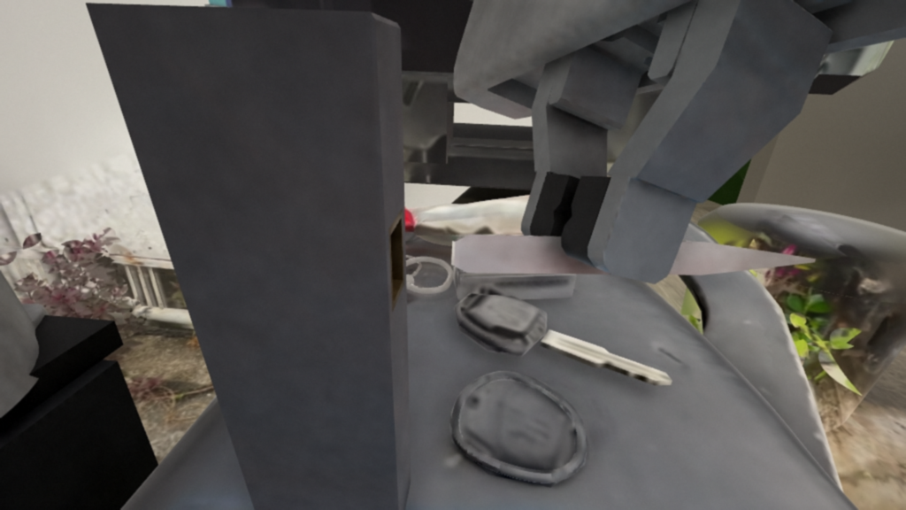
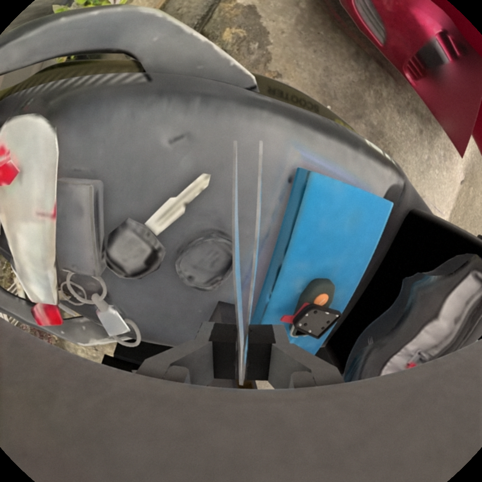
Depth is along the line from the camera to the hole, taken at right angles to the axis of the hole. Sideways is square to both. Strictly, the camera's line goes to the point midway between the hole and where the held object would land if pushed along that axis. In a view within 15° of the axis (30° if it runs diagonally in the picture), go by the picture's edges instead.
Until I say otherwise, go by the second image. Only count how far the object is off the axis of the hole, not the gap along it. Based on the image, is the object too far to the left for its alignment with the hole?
Yes
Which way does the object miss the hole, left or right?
left
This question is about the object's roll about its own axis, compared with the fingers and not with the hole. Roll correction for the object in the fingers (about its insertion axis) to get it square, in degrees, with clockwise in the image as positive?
-7°
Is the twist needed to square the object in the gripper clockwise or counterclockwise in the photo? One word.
counterclockwise
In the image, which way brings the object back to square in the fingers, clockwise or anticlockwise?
anticlockwise
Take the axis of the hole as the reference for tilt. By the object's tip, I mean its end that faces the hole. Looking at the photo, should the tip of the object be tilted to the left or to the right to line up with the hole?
To the left.
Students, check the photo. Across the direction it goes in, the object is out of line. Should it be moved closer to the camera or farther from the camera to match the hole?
Farther
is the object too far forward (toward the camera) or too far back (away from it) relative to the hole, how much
too far forward, 4 mm
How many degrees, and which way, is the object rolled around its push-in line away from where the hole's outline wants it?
21° clockwise.
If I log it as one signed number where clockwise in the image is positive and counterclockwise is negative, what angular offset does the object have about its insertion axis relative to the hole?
21°
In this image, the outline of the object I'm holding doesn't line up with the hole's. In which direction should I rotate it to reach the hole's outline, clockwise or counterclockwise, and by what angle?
Counterclockwise, 21°.
